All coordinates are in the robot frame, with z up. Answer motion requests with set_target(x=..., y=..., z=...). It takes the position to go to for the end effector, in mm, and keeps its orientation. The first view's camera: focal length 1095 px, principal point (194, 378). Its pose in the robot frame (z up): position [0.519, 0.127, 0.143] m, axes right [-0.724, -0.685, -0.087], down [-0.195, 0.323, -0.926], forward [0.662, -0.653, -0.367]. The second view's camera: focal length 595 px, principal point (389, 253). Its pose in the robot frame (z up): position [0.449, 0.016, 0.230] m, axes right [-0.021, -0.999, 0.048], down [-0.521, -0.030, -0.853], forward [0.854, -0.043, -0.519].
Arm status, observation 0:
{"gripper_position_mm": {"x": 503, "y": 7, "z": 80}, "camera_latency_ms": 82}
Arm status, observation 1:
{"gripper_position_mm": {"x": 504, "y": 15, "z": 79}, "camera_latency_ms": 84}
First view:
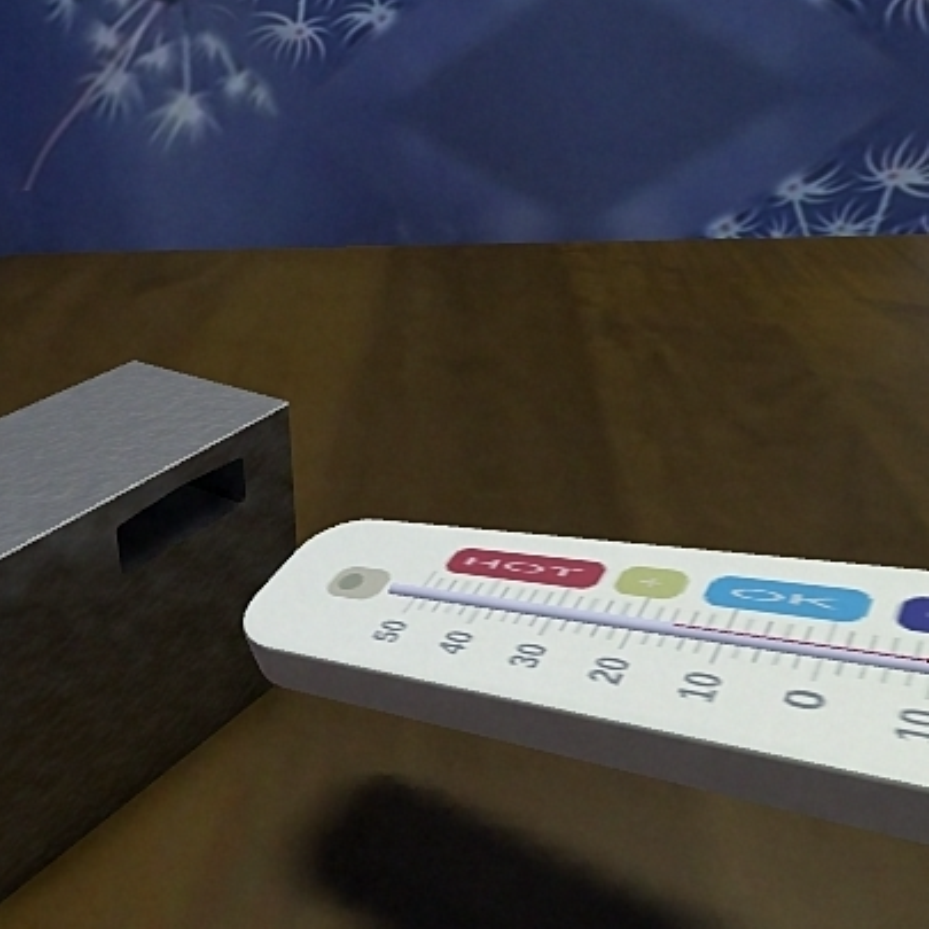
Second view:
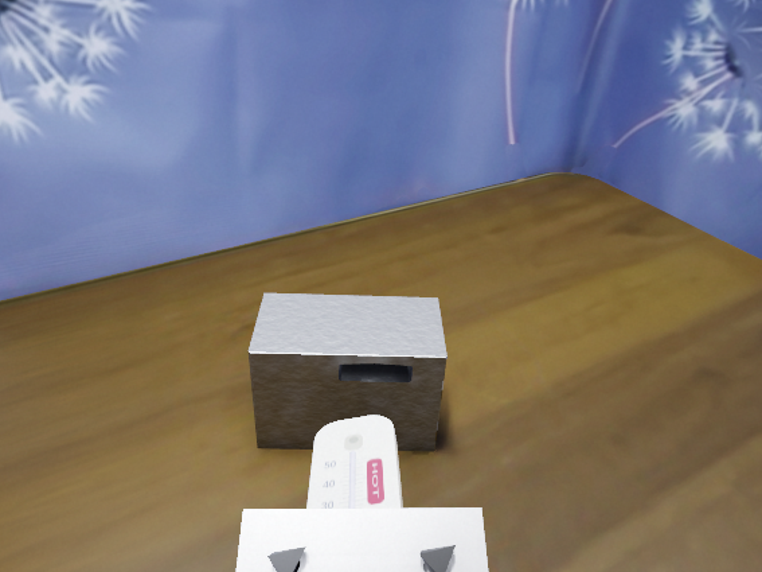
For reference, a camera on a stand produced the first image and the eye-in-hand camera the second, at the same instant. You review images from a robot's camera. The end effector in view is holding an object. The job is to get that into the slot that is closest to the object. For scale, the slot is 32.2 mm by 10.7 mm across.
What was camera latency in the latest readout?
84 ms

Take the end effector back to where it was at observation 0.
set_target(x=503, y=7, z=80)
